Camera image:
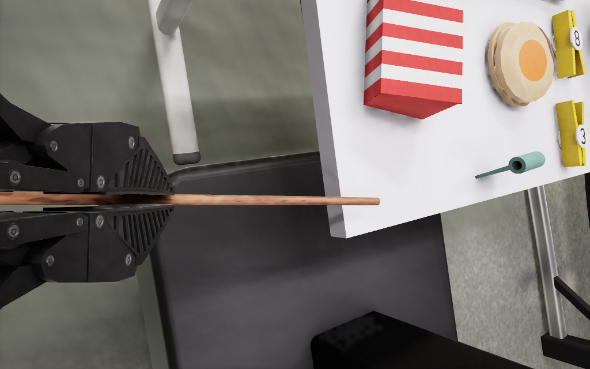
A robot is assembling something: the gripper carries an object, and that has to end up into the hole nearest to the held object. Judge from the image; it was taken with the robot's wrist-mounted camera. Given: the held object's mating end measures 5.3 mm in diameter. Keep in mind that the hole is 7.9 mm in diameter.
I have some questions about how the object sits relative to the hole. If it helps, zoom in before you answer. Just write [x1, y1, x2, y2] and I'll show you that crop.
[320, 30, 570, 280]
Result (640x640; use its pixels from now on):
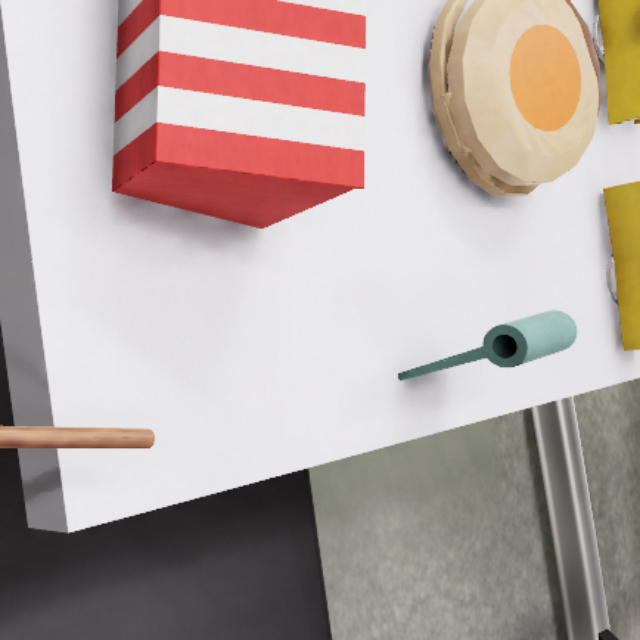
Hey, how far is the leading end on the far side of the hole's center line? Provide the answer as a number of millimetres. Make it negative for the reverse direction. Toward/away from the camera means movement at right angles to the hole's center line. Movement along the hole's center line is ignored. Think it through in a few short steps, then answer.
Leading end at [151, 438], hole at [504, 346]
Gap along the axis ≈ 155.0 mm
Pushed straight in, it lands at [487, 338]
Its miss has a component of 12.9 px away from the camera
Scale that way ≈ 3.0 px/mm
Offset = 12.9 / 3.0 = 4.3 mm
Answer: 4.3
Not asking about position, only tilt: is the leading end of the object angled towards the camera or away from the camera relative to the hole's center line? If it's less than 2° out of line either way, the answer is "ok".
towards
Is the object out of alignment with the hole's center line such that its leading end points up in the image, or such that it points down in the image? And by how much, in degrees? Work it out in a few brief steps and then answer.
Leading end at [151, 438]
30 mm back along its center line: [41, 437]
If it were straight, that would be at [59, 465]
The difference has a component of 32.9 px up in the image
At about 4.15 px/mm, that's 32.9 / 4.15 = 7.9 mm
Its tail end leans asin(7.9 / 30) = 15° that way, so its leading end points down in the image
Answer: down, 15°
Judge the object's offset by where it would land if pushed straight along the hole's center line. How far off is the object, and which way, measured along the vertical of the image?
4.1 mm toward the top
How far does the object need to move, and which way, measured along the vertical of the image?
4.1 mm toward the bottom
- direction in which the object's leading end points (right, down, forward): [0.96, 0.02, 0.27]
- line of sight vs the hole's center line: 29°
